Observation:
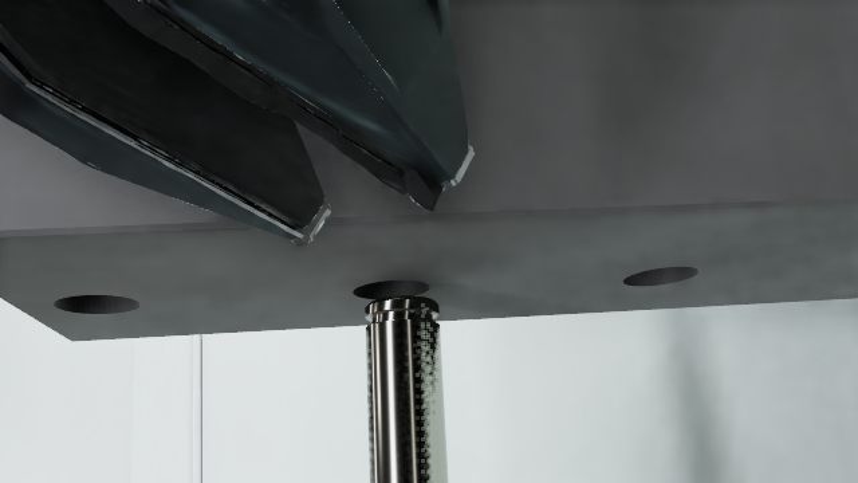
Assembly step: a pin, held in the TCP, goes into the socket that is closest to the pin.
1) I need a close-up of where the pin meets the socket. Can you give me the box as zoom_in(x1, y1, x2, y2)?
zoom_in(220, 163, 540, 483)
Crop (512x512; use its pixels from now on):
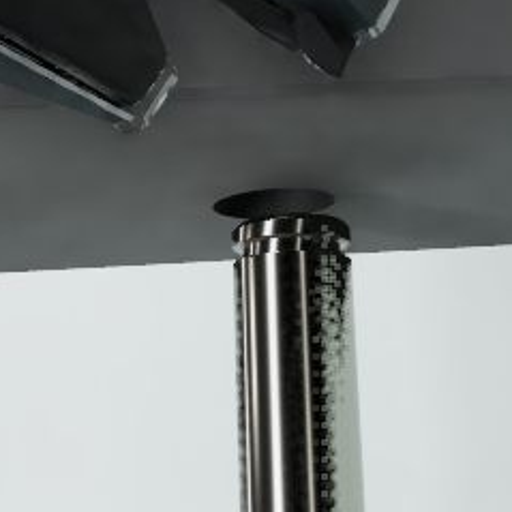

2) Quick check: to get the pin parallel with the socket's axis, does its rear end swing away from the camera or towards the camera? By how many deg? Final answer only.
0°

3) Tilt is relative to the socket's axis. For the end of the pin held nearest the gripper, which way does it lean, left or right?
left

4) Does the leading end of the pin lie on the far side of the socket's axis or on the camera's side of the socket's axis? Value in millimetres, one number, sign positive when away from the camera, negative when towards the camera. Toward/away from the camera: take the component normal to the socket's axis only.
-1.6

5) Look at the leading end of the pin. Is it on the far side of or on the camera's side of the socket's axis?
camera's side

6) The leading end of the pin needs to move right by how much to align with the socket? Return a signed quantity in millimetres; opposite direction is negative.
-1.5

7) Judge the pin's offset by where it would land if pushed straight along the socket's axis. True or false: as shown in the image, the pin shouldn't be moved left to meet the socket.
False
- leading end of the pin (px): (290, 225)
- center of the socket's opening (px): (274, 204)
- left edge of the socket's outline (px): (212, 208)
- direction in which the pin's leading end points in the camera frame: [-0.05, -0.95, 0.30]
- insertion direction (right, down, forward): [-0.08, -0.95, 0.29]
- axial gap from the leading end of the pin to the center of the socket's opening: 2.8 mm
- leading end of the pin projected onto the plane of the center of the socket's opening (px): (288, 199)
